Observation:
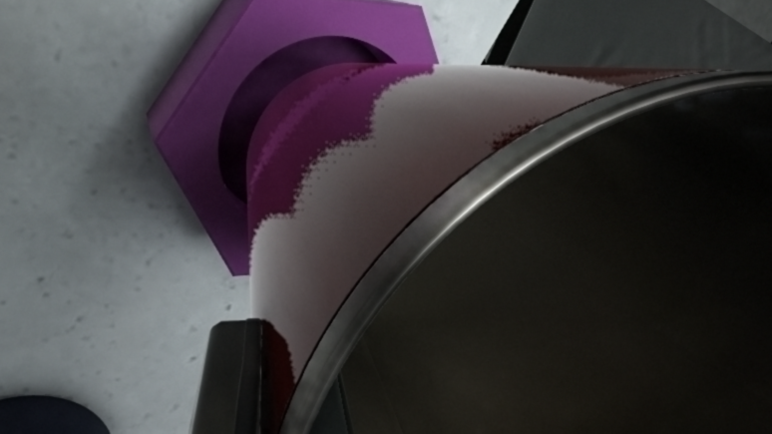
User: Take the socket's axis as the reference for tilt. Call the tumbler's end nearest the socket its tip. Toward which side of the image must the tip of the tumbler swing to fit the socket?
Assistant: Left
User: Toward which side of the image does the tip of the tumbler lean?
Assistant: Right
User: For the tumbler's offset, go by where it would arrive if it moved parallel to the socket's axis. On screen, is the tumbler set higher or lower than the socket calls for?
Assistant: lower
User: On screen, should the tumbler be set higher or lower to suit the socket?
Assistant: higher
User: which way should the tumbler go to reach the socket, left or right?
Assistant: left
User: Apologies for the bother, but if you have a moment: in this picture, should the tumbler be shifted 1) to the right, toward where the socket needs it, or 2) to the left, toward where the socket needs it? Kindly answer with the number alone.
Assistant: 2
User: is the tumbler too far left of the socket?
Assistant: no
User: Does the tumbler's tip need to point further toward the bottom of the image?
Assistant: No
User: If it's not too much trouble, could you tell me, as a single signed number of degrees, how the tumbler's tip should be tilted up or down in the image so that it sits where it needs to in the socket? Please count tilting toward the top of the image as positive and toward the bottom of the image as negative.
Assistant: +7°
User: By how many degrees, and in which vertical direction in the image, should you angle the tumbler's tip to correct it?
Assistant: 7° up
